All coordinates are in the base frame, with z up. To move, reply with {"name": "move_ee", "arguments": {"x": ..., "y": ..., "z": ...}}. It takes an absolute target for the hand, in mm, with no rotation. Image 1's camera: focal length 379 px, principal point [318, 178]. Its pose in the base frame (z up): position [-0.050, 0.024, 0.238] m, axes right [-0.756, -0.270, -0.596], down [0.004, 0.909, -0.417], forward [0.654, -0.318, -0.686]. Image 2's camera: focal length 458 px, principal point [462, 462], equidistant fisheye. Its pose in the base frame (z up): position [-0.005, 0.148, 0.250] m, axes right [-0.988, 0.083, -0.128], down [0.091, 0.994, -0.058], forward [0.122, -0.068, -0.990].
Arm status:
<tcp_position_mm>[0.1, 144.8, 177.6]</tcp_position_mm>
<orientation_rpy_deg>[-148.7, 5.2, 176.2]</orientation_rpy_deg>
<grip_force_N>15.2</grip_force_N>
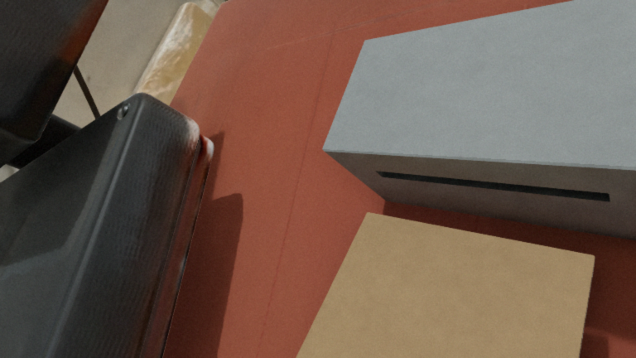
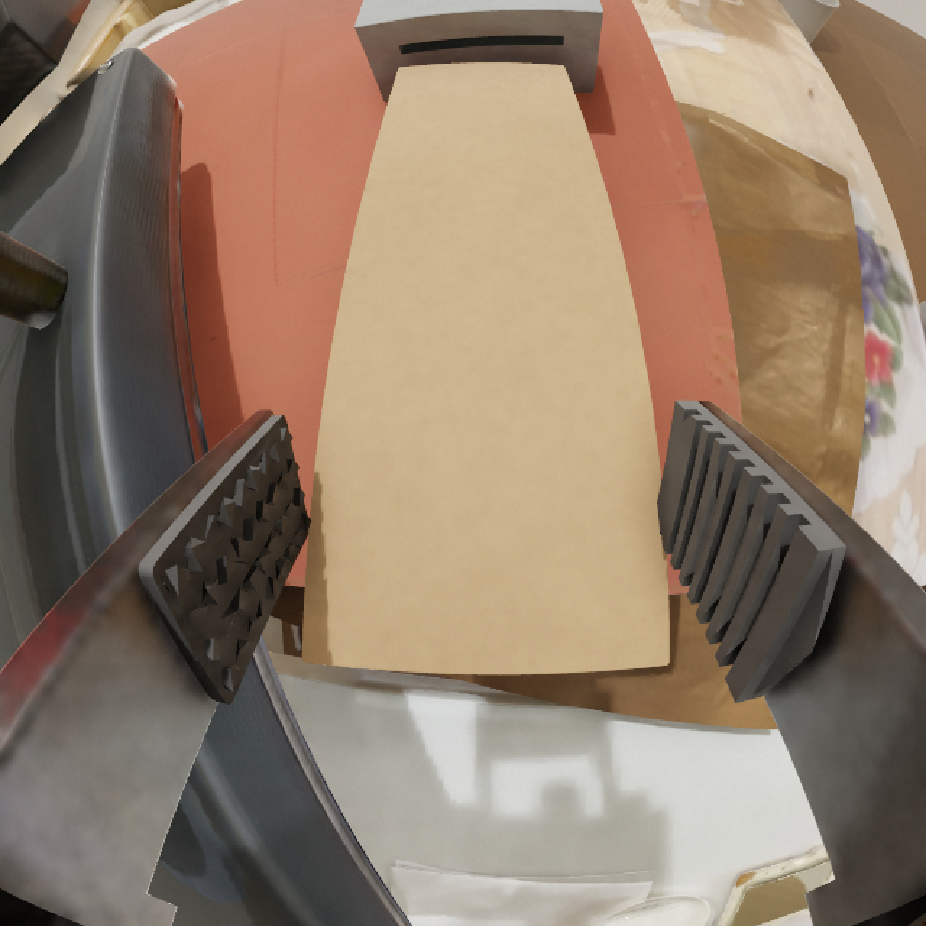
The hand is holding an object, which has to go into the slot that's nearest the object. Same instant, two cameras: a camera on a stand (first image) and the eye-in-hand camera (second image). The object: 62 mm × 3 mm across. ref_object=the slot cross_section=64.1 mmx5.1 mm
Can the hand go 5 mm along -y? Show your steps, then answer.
Now at [0.1, 144.8, 177.6]
Move by [0.0, -5.0, 0.0]
x: 0.1 + 0.0 = 0.1
y: 144.8 - 5.0 = 139.8
z: 177.6 + 0.0 = 177.6
=> {"name": "move_ee", "arguments": {"x": 0.1, "y": 139.8, "z": 177.6}}
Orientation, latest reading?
[-148.7, 5.2, 176.2]
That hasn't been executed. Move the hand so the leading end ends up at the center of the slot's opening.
{"name": "move_ee", "arguments": {"x": -1.5, "y": 130.8, "z": 180.4}}
